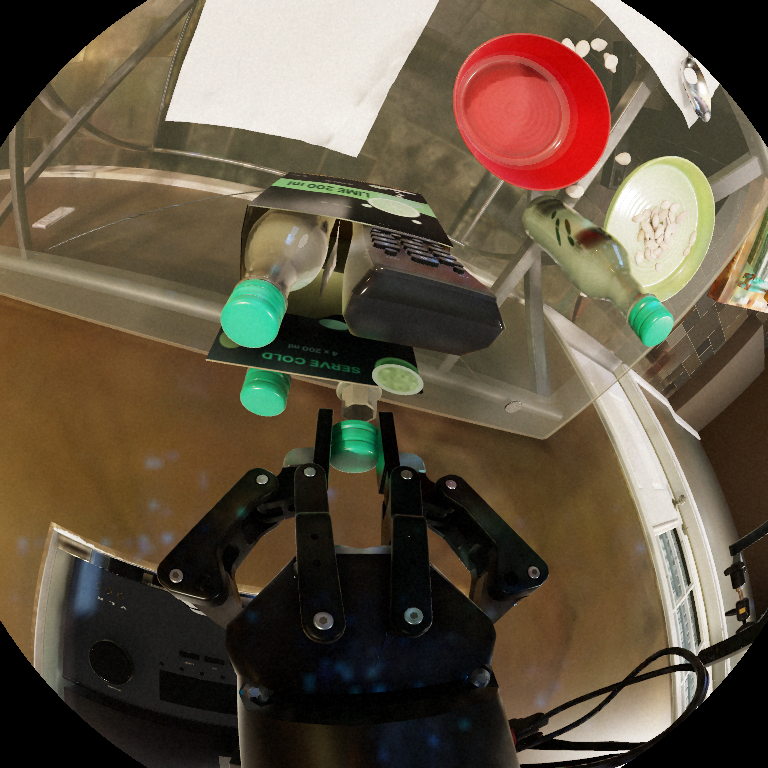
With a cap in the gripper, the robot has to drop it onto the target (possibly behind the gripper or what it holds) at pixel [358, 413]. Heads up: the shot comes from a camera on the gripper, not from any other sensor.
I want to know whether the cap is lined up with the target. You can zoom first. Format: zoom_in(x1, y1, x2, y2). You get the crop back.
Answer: zoom_in(300, 390, 400, 490)
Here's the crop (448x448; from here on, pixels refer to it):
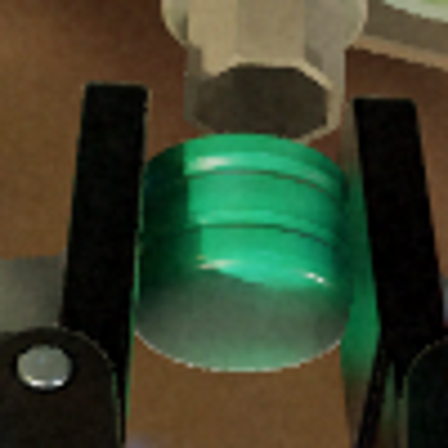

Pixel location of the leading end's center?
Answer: (241, 197)

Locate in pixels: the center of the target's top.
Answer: (262, 105)

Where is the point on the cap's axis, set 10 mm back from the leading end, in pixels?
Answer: (241, 272)

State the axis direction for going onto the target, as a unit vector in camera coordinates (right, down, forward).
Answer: [-0.04, -0.75, 0.66]

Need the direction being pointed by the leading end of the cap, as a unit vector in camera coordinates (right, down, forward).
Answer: [-0.06, -0.73, 0.68]

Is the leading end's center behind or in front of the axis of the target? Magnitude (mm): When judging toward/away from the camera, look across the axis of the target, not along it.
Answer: in front, 1 mm

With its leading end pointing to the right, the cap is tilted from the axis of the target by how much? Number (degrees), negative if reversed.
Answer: -1
